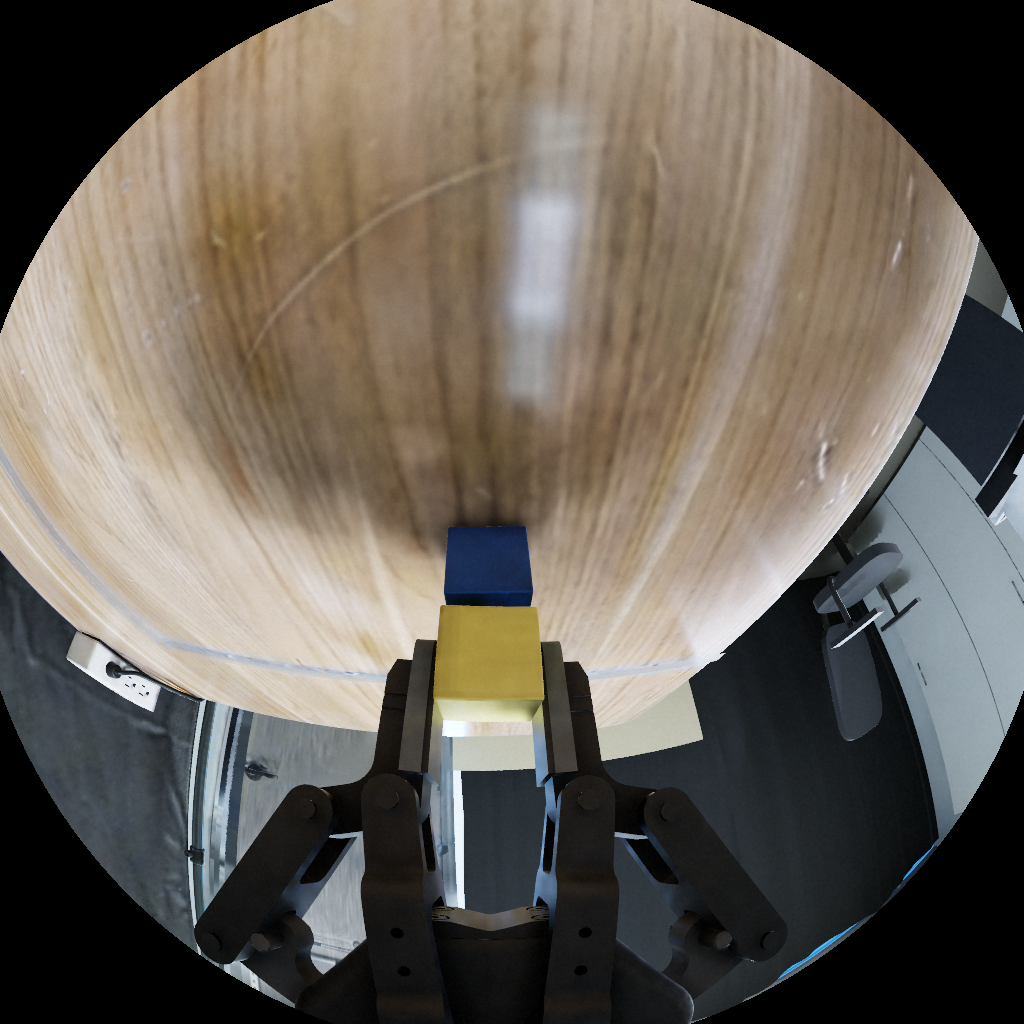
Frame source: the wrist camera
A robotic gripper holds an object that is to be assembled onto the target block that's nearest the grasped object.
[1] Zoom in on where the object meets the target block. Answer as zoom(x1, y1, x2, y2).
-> zoom(330, 510, 570, 750)
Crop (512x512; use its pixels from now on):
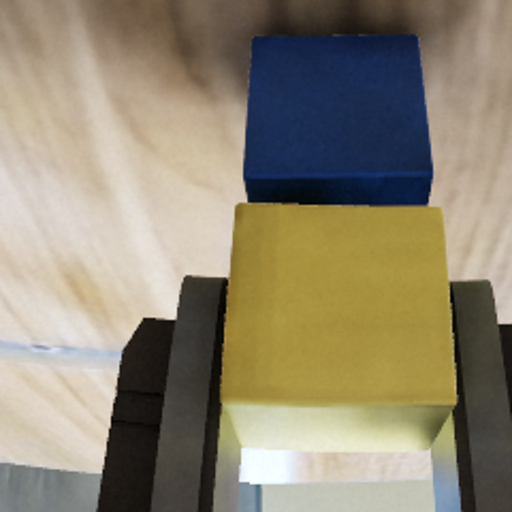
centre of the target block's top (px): (338, 222)
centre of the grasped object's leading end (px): (337, 249)
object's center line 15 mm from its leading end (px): (337, 352)
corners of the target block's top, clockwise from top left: (240, 176), (436, 174), (420, 258), (257, 261)
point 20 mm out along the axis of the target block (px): (342, 354)
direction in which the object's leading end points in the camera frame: [-0.03, -0.72, 0.69]
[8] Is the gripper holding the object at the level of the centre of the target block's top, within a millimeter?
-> no
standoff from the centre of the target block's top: 6 mm
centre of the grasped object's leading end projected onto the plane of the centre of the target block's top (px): (336, 214)
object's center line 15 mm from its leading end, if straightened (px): (340, 351)
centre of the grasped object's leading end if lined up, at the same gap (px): (339, 257)
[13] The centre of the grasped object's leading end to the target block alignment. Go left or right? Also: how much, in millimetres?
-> 0 mm
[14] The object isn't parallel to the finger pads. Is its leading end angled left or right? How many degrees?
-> left, 0.2°
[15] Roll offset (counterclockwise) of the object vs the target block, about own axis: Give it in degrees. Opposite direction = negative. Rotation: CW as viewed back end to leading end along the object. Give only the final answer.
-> -1.5
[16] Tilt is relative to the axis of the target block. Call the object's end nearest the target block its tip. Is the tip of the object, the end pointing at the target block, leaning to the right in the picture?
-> Yes
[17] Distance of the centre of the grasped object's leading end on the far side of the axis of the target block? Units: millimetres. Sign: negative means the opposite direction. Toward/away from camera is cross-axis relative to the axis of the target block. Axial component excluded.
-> -3
